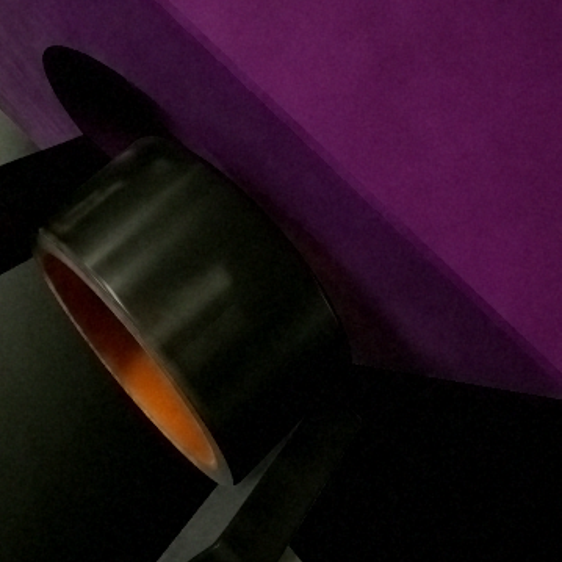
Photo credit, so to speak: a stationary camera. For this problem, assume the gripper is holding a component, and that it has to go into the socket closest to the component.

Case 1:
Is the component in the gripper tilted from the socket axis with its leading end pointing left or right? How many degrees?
7° right
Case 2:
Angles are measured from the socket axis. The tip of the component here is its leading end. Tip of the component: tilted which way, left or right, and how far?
7° to the right
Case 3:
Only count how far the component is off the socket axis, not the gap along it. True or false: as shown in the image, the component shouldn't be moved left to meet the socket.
False
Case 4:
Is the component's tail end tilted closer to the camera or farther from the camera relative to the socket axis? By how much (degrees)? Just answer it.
5° closer
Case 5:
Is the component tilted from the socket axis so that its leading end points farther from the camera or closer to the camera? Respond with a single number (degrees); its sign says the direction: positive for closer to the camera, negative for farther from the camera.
-5
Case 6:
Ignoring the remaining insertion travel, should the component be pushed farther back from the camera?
Yes.
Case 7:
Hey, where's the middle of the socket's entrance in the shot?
(154, 164)
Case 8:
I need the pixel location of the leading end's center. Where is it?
(232, 258)
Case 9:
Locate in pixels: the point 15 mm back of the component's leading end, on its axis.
(158, 320)
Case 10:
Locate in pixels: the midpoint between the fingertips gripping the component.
(191, 299)
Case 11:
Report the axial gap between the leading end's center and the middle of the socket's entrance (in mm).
4.4
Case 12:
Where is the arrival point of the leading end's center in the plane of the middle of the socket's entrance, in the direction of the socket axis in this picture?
(251, 238)
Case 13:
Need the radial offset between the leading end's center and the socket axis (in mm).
20.6
